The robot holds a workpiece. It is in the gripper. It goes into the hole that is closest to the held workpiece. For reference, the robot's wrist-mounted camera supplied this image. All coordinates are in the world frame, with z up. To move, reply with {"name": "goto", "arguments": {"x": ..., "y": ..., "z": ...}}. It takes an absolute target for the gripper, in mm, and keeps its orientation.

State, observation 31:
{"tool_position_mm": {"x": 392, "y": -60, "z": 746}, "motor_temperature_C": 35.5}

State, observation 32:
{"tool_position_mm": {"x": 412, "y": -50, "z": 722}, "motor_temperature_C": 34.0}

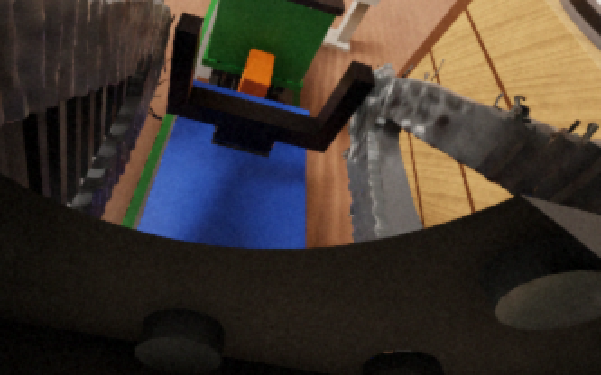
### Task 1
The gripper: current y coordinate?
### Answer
-50 mm
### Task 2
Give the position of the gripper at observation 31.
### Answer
{"x": 392, "y": -60, "z": 746}
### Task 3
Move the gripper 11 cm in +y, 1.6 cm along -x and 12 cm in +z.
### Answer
{"name": "goto", "arguments": {"x": 396, "y": 60, "z": 842}}
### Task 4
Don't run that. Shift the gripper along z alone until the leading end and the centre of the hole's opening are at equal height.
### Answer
{"name": "goto", "arguments": {"x": 412, "y": -50, "z": 707}}
